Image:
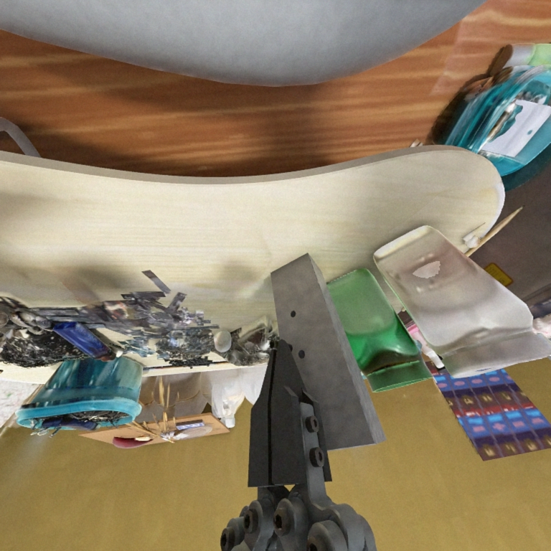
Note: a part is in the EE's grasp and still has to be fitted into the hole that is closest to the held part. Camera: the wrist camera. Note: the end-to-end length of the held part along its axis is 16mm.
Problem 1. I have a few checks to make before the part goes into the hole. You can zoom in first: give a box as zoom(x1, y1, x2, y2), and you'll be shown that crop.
zoom(240, 290, 340, 390)
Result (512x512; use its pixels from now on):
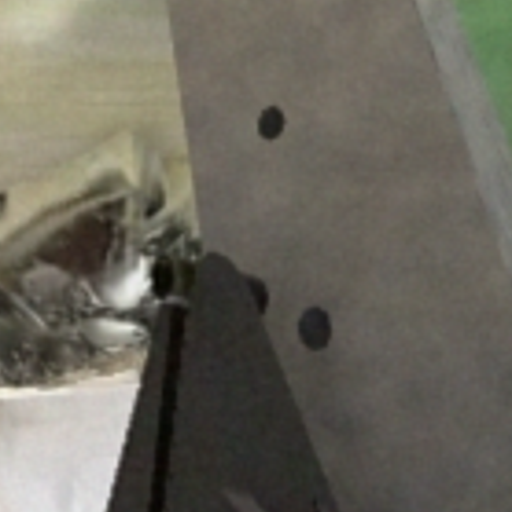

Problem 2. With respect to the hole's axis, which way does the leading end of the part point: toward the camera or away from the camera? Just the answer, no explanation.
Toward

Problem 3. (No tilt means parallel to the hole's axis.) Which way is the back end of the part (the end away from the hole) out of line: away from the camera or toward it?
Away from the camera

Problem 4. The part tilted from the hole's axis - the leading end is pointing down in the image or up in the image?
Up

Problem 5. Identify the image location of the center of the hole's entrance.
(314, 328)

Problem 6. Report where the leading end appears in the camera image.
(255, 297)

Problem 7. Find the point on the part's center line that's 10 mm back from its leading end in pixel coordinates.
(200, 285)

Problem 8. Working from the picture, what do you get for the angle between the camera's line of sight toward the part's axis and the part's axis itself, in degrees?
41

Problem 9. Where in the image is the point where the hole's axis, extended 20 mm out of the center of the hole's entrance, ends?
(240, 289)

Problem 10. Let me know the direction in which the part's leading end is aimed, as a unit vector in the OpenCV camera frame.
[0.69, 0.38, 0.62]

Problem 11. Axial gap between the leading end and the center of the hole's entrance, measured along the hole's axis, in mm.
17 mm

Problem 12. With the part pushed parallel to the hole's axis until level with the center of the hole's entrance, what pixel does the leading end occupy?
(315, 328)

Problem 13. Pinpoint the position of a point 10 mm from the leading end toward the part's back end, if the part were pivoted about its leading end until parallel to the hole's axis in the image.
(213, 275)

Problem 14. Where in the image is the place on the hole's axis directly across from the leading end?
(254, 297)
